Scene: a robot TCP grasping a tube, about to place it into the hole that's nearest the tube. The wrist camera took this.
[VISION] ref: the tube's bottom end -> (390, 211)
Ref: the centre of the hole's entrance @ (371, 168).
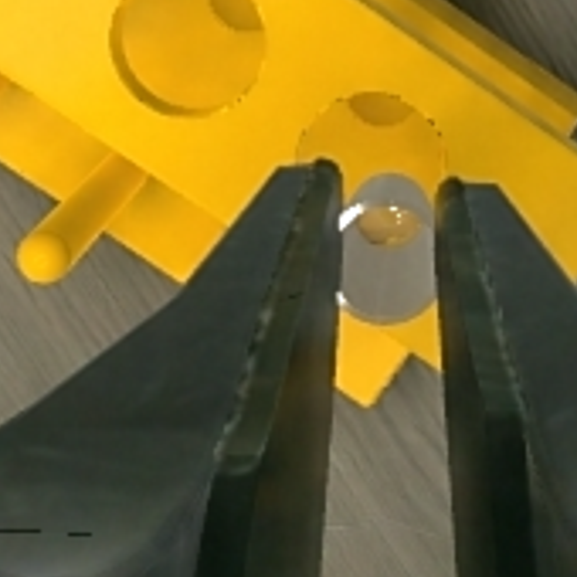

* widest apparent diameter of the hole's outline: 150 px
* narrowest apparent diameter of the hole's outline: 146 px
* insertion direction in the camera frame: [-0.04, -0.13, 0.99]
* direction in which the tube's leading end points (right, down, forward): [-0.05, 0.04, 1.00]
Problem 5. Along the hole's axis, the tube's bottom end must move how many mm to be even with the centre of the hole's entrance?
Hard to tell when looking along the axis: roughly 0 to 15 mm. A look from the side would help.
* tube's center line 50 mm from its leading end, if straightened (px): (382, 314)
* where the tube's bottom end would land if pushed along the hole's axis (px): (390, 205)
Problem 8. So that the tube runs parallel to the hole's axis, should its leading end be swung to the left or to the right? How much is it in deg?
right, 0.7°
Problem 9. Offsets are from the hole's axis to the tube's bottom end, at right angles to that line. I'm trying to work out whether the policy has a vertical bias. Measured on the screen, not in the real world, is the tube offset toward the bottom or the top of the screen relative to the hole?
Bottom
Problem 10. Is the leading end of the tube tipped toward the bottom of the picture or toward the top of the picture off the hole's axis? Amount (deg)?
down, 9.5°
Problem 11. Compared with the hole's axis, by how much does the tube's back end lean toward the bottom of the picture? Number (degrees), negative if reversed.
-9.5
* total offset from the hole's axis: 6.2 mm
